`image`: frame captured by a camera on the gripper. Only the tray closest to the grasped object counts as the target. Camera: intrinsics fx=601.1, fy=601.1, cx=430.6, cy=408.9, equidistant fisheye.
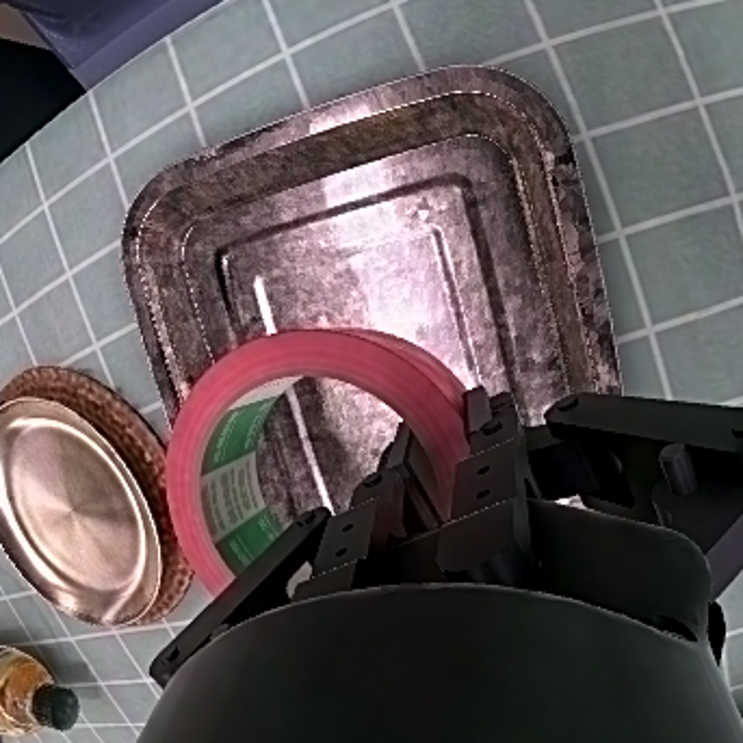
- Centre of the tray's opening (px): (382, 438)
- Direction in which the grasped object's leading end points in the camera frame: [0.15, -0.14, 0.98]
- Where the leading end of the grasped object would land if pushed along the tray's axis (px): (368, 449)
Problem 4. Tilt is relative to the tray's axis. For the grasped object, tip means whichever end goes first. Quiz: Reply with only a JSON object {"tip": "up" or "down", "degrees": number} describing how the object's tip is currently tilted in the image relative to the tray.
{"tip": "down", "degrees": 9}
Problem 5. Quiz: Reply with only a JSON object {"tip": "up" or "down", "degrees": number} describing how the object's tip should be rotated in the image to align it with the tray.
{"tip": "up", "degrees": 9}
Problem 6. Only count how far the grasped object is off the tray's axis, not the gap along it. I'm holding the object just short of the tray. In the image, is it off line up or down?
down
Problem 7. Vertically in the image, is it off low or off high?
Low
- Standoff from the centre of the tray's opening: 22.6 mm
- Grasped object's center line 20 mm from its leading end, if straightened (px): (336, 495)
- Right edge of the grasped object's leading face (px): (496, 480)
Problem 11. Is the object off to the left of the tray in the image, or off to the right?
It's off to the left.
